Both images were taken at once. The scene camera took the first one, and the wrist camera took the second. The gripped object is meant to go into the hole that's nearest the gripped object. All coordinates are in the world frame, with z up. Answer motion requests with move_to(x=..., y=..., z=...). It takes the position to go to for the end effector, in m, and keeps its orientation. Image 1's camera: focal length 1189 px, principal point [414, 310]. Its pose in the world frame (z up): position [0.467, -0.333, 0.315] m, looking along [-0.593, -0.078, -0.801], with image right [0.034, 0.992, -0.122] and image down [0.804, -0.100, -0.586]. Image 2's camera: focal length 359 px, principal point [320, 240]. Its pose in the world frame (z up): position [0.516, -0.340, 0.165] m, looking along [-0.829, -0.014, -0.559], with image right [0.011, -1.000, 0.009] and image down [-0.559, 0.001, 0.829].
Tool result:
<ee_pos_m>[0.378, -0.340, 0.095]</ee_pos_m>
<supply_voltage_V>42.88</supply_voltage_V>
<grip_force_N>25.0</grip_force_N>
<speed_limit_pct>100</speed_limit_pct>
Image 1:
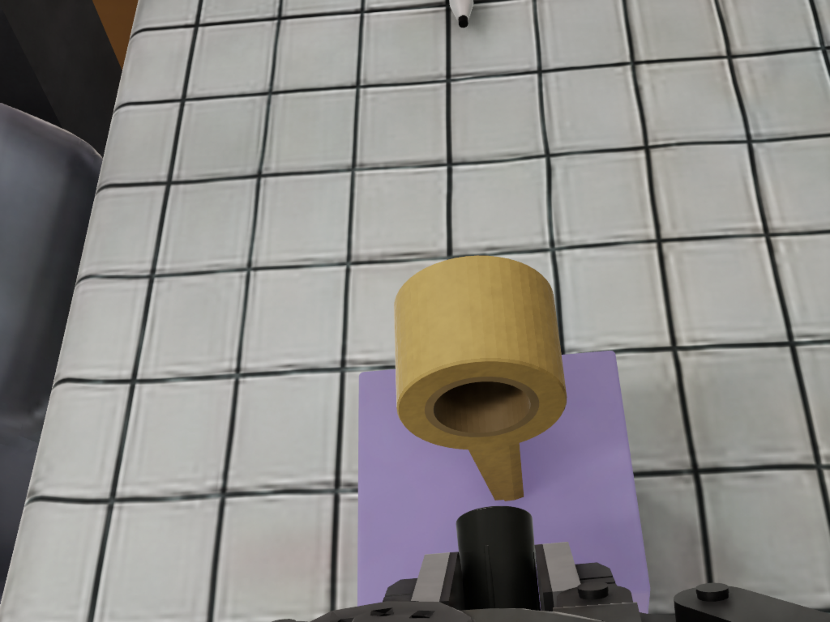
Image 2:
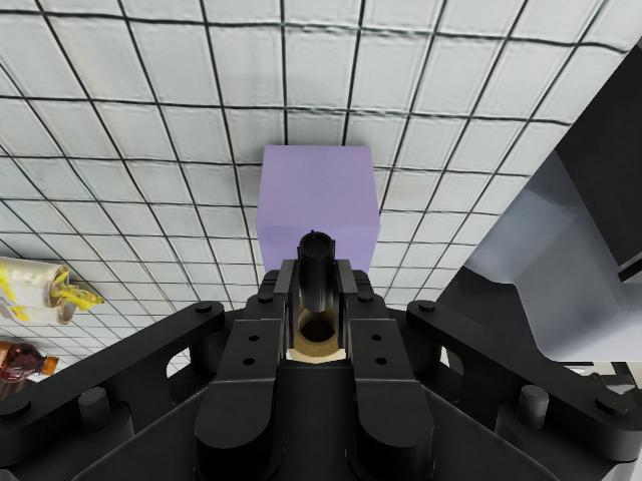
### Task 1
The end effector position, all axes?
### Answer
[0.378, -0.340, 0.095]
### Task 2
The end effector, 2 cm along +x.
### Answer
move_to(x=0.398, y=-0.340, z=0.095)
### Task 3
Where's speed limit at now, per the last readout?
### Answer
100%
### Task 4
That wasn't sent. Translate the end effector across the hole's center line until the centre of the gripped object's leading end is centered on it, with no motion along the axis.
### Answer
move_to(x=0.378, y=-0.341, z=0.098)
